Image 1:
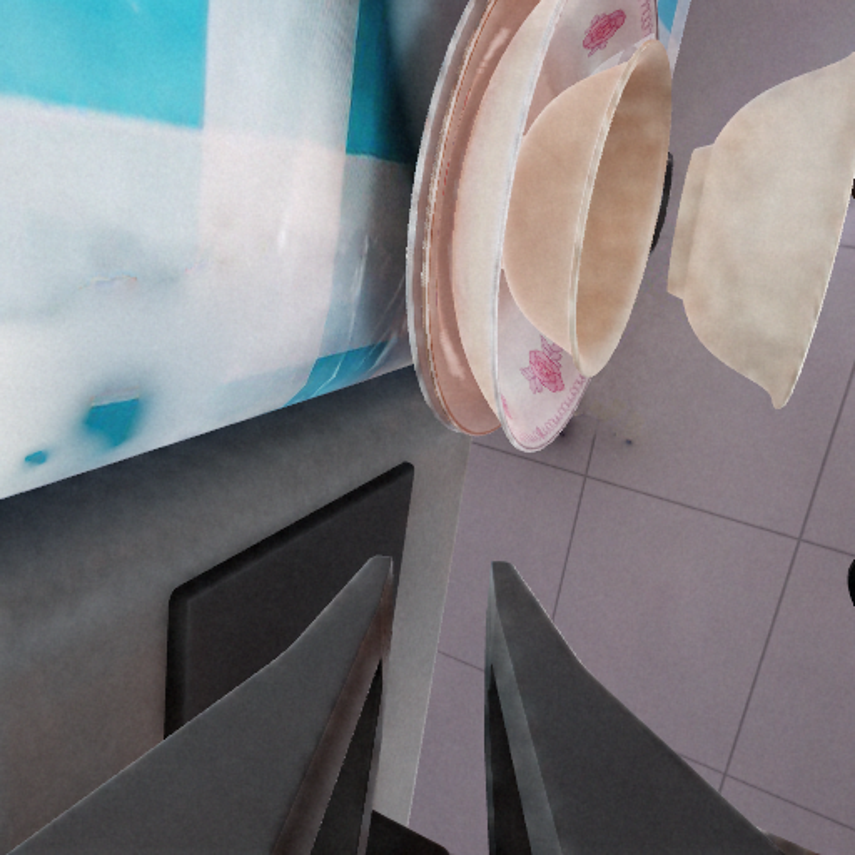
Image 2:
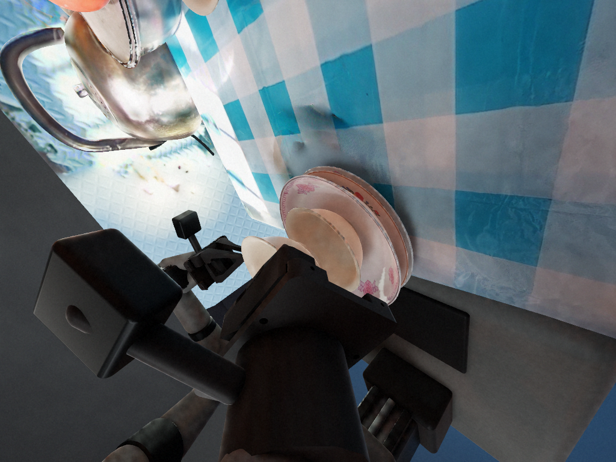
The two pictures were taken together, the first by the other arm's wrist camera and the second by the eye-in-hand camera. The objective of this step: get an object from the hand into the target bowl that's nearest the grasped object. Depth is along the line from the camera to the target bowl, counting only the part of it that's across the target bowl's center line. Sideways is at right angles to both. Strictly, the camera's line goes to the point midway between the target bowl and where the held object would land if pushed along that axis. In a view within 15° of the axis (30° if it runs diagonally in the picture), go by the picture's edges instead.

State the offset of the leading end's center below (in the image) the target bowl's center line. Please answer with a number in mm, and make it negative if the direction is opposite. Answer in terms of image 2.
-2
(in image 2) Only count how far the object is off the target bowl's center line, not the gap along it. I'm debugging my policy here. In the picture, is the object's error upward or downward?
Upward
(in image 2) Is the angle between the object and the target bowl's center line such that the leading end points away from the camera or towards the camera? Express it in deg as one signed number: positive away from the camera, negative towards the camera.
5.2
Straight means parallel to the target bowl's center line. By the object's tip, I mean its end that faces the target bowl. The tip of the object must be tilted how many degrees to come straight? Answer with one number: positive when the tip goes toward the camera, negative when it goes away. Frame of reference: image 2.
+5.2°
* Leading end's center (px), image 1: x=681, y=222
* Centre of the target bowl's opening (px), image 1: x=626, y=217
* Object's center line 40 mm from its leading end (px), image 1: x=807, y=235
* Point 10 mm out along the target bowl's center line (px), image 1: x=654, y=221
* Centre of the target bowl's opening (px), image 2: x=318, y=251
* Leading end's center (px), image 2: x=306, y=260
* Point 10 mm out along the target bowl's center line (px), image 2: x=312, y=256
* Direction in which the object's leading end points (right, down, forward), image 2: [0.67, -0.51, 0.54]
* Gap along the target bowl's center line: 19 mm
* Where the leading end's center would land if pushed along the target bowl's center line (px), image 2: x=317, y=250
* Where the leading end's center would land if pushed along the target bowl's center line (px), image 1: x=626, y=214
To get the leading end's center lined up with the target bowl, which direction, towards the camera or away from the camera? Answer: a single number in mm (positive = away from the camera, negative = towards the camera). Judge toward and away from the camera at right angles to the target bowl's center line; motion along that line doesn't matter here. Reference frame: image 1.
1
